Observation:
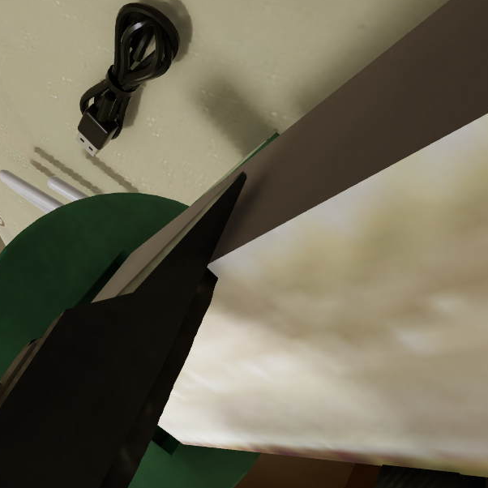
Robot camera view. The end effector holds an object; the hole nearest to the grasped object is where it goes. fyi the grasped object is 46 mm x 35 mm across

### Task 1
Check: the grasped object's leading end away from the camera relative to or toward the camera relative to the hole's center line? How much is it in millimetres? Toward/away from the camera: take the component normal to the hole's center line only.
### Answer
0 mm

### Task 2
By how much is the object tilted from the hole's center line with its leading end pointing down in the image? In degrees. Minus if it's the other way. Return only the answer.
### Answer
0

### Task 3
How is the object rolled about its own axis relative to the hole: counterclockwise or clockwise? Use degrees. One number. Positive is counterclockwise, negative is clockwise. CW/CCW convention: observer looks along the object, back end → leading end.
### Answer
1

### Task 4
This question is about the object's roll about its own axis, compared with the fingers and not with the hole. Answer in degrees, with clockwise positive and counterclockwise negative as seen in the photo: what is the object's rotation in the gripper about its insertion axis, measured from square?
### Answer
+6°

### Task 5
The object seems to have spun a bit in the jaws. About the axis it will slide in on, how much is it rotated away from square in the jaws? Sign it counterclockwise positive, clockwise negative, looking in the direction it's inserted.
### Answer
-6°

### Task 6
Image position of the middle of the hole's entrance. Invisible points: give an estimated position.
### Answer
(146, 349)

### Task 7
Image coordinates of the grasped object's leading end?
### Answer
(156, 346)

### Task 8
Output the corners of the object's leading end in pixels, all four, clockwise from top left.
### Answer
(131, 253), (243, 346), (183, 444), (54, 346)

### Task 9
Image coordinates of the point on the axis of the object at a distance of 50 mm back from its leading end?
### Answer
(234, 322)

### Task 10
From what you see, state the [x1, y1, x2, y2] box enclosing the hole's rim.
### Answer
[36, 249, 239, 455]

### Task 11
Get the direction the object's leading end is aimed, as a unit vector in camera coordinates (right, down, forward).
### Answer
[-0.48, 0.26, 0.84]

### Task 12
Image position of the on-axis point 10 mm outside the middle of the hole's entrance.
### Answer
(158, 346)

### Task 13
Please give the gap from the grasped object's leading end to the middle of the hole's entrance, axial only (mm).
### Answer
9 mm

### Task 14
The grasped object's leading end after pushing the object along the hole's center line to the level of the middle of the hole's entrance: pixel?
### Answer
(146, 349)

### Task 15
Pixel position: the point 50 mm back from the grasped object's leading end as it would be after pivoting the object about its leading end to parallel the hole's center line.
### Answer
(235, 324)

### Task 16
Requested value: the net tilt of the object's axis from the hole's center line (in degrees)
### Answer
0 degrees
